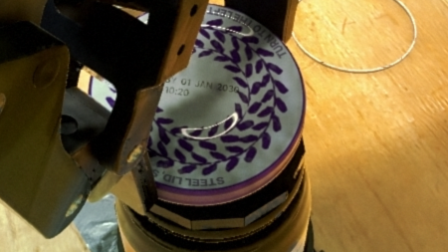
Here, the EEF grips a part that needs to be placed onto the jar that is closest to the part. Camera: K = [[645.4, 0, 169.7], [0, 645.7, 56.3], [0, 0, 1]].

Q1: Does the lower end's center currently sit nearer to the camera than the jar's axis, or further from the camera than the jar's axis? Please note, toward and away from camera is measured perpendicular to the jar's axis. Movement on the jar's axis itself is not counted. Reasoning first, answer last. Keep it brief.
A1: Lower end at (196, 101), jar at (210, 135)
Gap along the axis ≈ 15.4 mm
Pushed straight on, it lands at (197, 129)
Its miss has a component of 6.5 px further from the camera
Scale that way ≈ 2.57 px/mm
Offset = 6.5 / 2.57 = 2.5 mm
Final answer: Further
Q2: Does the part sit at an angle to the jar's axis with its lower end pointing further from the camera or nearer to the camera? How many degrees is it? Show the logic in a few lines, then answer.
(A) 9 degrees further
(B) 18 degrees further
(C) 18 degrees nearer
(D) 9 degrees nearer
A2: Lower end at (196, 101)
10 mm back along its center line: (197, 85)
If it were straight, that would be at (194, 80)
The difference has a component of 4.2 px nearer to the camera
At about 2.65 px/mm, that's 4.2 / 2.65 = 1.6 mm
Its upper end leans asin(1.6 / 10) = 9° that way, so its lower end points further from the camera
Final answer: A
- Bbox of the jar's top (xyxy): [118, 65, 304, 220]
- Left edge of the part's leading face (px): (87, 101)
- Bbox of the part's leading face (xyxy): [88, 13, 304, 206]
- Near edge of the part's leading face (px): (198, 206)
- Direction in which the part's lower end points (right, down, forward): [-0.01, 0.53, 0.85]
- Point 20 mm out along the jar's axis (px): (209, 98)
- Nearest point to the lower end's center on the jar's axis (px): (209, 107)
